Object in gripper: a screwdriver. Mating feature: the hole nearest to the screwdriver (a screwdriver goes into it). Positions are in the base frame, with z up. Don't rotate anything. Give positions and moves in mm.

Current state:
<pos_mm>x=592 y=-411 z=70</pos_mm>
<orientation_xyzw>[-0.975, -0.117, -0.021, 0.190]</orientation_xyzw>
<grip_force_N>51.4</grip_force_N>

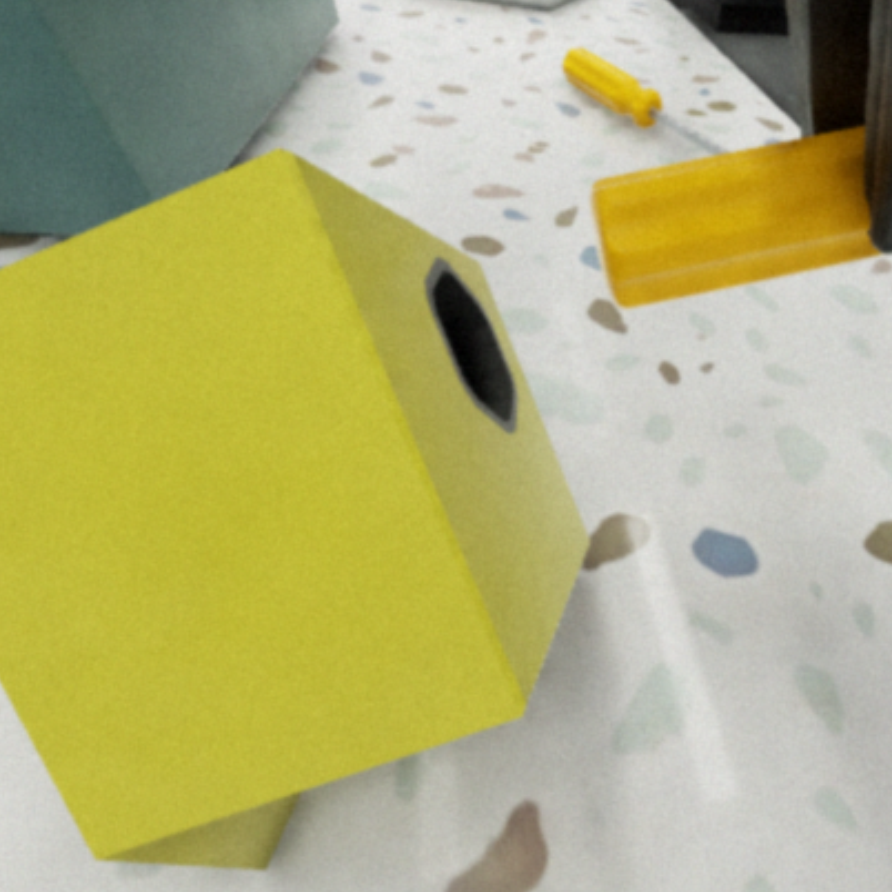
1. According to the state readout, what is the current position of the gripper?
x=592 y=-411 z=70
